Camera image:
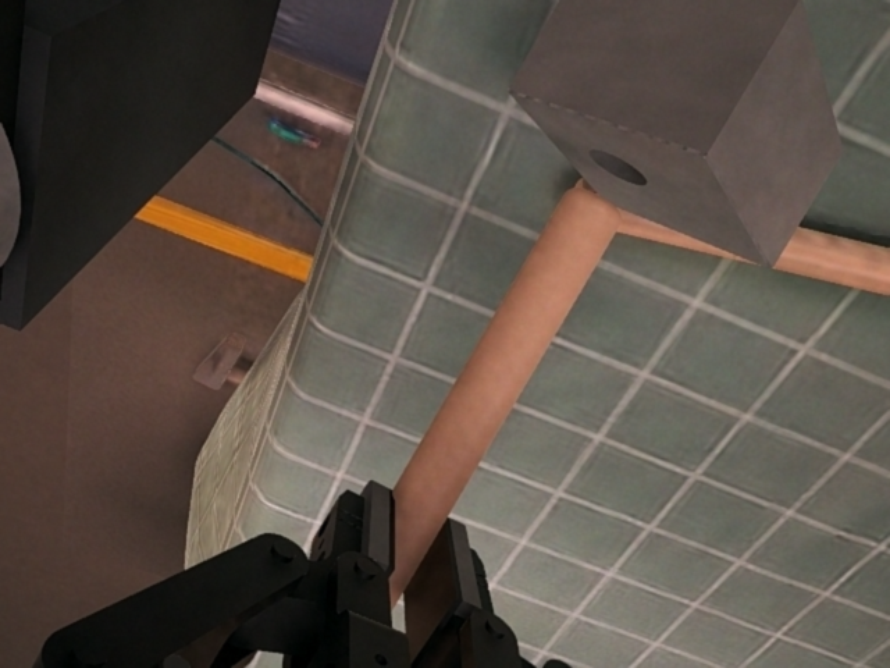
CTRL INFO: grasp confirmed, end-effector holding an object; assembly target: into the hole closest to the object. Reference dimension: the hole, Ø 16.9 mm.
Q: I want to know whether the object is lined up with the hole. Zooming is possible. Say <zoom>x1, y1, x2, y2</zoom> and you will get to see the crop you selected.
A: <zoom>450, 10, 810, 370</zoom>
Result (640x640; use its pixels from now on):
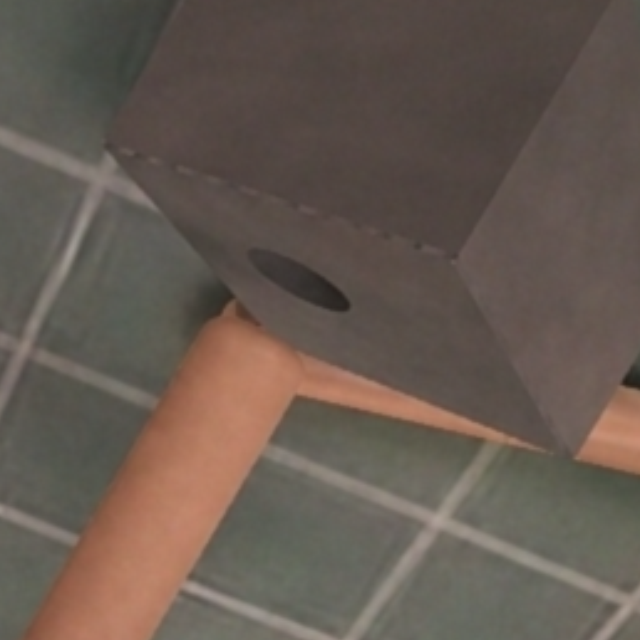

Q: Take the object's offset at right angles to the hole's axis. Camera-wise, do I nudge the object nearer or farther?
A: farther
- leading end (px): x=263, y=334
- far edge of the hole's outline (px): x=290, y=293
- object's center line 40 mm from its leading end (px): x=118, y=583
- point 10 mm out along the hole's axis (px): x=262, y=340
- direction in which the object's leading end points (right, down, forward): [0.49, -0.86, -0.11]
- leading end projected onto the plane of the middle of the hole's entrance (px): x=303, y=268
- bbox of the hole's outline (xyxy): [246, 248, 350, 312]
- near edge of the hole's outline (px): x=306, y=266
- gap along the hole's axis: 11 mm
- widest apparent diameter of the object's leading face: 105 px
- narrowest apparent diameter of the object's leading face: 14 px

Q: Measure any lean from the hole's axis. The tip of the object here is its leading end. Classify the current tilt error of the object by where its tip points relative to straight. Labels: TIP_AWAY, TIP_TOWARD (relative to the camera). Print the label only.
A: TIP_TOWARD
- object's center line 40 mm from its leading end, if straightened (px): x=115, y=582
